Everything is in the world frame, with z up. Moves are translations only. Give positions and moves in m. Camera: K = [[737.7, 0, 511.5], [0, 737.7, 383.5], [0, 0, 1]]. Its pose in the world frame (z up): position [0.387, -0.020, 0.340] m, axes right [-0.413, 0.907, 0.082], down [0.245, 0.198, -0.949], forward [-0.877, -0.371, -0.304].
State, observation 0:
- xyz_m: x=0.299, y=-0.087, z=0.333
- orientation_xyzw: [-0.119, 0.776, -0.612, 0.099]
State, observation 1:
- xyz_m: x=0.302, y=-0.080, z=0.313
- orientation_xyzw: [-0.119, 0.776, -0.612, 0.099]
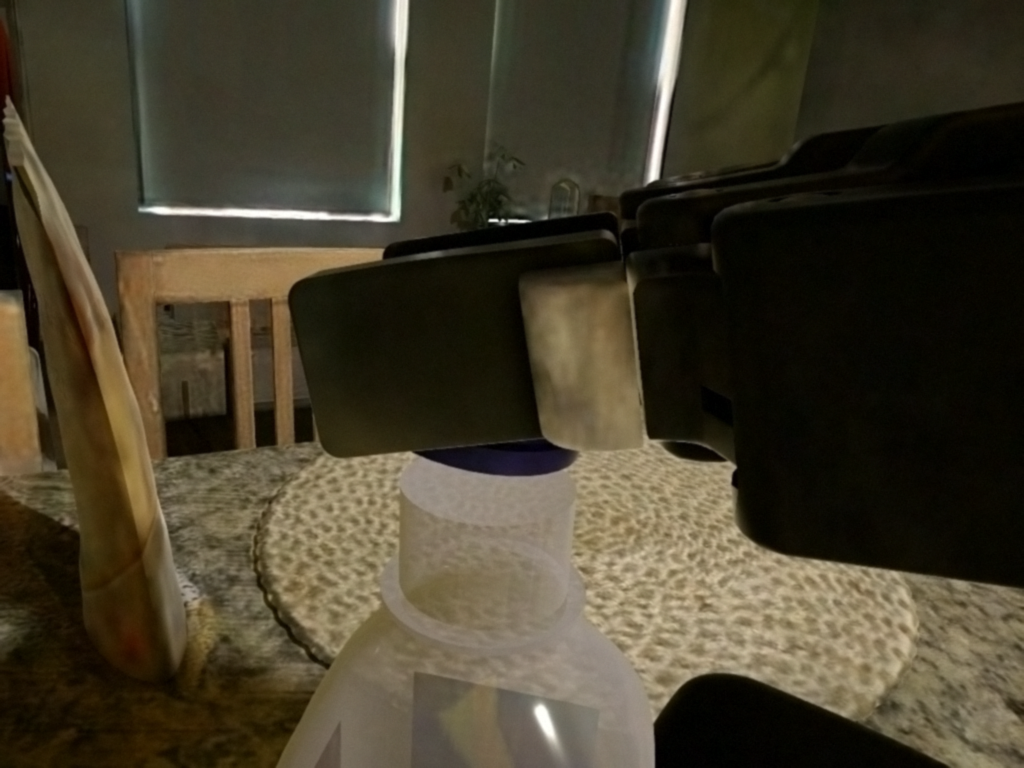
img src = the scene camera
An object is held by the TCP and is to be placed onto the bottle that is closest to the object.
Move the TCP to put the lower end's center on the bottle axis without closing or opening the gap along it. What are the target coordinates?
x=0.301, y=-0.078, z=0.313
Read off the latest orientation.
[-0.119, 0.776, -0.612, 0.099]
